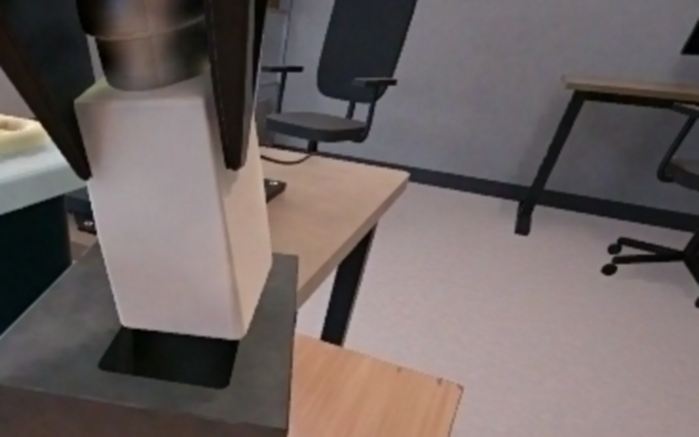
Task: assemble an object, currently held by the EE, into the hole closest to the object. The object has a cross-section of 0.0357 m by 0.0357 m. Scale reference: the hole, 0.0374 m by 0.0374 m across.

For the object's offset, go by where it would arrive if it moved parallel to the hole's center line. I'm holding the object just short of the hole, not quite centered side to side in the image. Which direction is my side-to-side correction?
Leftward.
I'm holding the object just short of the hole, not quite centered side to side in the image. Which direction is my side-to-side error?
Rightward.
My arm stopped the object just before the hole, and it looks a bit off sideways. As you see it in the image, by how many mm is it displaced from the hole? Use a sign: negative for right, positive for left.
-6 mm
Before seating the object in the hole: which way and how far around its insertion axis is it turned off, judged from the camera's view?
clockwise 8°
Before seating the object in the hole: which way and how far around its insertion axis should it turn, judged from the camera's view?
counterclockwise 8°
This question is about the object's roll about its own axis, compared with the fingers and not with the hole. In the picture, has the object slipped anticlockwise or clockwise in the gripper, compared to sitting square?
clockwise
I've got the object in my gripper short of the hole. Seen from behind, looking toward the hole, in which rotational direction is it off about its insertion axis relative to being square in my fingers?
Clockwise
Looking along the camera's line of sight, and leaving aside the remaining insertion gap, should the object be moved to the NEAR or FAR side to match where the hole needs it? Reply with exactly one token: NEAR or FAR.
NEAR
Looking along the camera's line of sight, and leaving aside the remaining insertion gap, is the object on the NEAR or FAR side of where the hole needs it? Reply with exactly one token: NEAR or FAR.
FAR
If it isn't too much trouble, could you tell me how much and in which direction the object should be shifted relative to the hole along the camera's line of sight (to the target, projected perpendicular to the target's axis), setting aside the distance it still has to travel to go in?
2 mm toward the camera
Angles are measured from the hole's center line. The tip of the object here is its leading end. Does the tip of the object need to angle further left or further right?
Further left
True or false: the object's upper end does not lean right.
true
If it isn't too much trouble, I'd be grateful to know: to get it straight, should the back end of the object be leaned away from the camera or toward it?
Away
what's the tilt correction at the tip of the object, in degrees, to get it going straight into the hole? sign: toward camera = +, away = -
+11°
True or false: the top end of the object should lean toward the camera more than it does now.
False
